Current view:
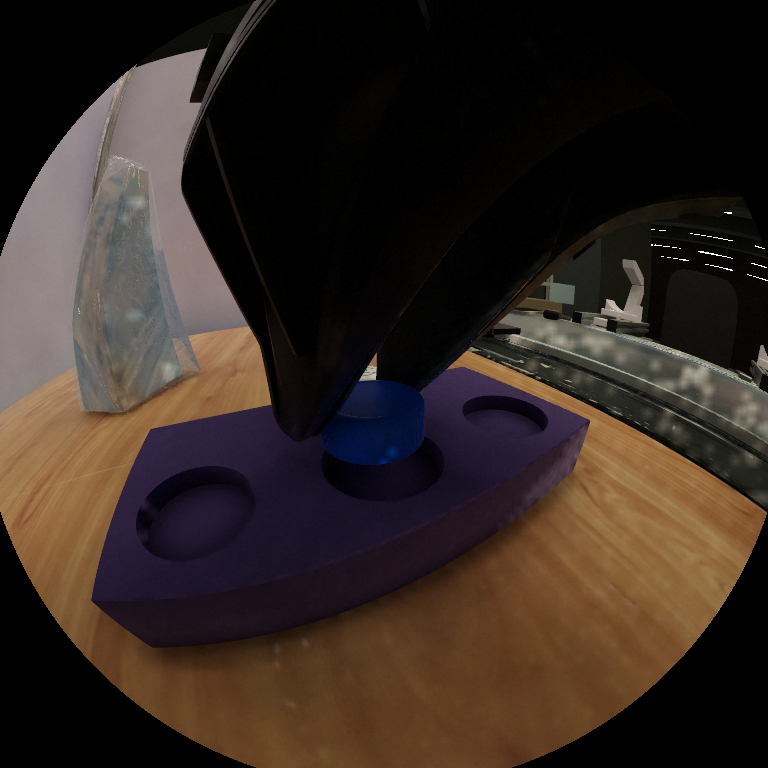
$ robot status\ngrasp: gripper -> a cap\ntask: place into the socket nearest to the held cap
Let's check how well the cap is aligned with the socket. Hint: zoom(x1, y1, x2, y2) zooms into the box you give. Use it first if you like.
zoom(210, 330, 490, 610)
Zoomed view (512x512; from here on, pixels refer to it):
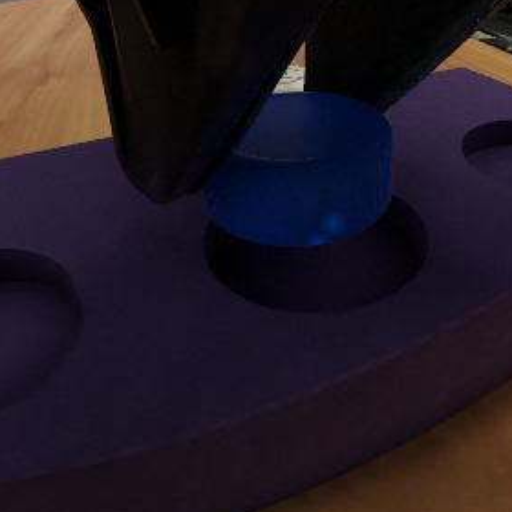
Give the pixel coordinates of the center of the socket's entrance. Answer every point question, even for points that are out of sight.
[315, 233]
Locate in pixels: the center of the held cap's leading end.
[297, 190]
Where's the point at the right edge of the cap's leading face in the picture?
[390, 186]
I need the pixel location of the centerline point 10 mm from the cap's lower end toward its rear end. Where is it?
[294, 134]
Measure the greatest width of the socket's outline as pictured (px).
226 px
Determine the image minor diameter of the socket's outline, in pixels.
135 px
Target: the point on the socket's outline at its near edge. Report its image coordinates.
[319, 313]
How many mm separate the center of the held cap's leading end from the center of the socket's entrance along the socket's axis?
6 mm
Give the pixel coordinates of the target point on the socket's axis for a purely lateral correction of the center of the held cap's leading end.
[315, 203]
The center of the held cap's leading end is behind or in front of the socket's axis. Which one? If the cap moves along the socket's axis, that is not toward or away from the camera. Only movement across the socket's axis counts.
behind
